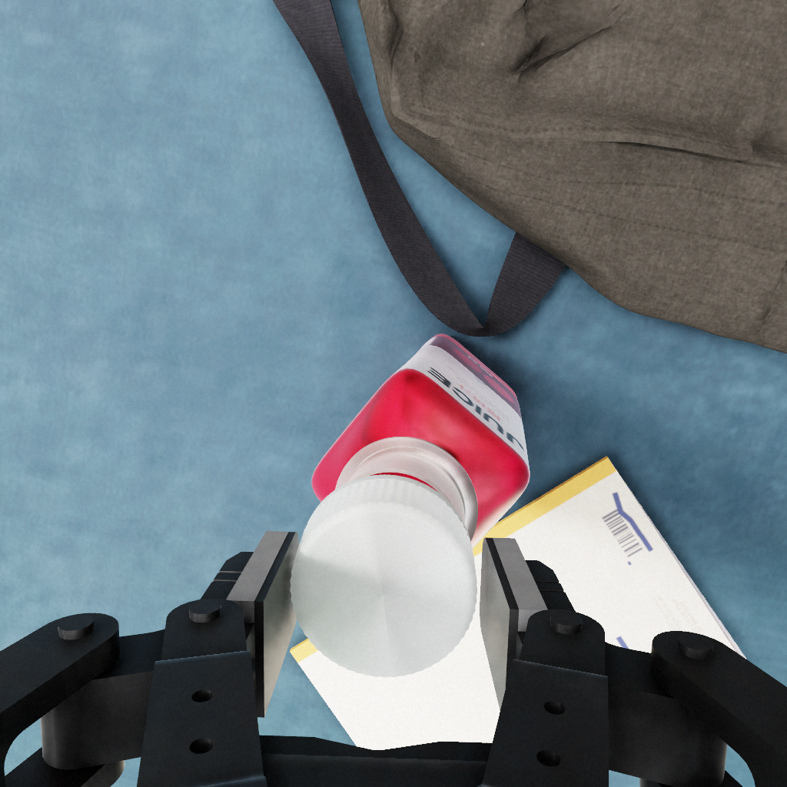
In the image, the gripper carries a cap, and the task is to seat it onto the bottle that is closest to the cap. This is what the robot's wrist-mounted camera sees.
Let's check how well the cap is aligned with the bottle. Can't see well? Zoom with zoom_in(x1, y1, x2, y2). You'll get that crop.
zoom_in(290, 420, 540, 670)
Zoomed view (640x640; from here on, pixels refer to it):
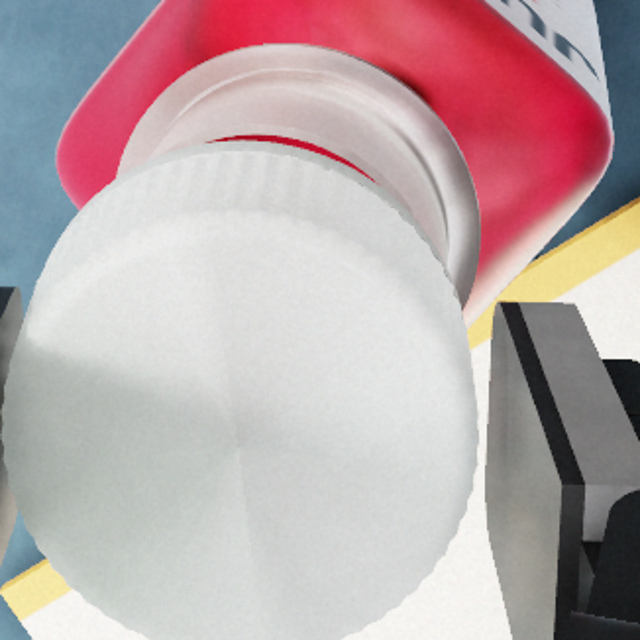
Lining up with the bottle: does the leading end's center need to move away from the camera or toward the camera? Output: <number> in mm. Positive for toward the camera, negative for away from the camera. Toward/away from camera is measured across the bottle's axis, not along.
1.8
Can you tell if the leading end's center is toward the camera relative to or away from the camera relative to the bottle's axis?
away
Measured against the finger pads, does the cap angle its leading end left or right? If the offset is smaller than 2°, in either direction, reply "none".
none
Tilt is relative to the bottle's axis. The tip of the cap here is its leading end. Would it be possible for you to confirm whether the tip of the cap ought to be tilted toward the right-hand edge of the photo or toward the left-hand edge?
It ought to be tilted toward the right-hand edge.
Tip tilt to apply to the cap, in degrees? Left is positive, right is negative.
-7.0°
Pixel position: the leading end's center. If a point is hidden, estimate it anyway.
(247, 350)
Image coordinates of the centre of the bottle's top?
(266, 293)
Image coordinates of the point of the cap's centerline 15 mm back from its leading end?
(242, 426)
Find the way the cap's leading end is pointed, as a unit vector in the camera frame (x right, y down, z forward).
[0.02, -0.19, 0.98]
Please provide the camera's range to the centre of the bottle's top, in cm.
17.3 cm
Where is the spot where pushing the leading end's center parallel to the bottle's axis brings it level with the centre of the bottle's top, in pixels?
(263, 310)
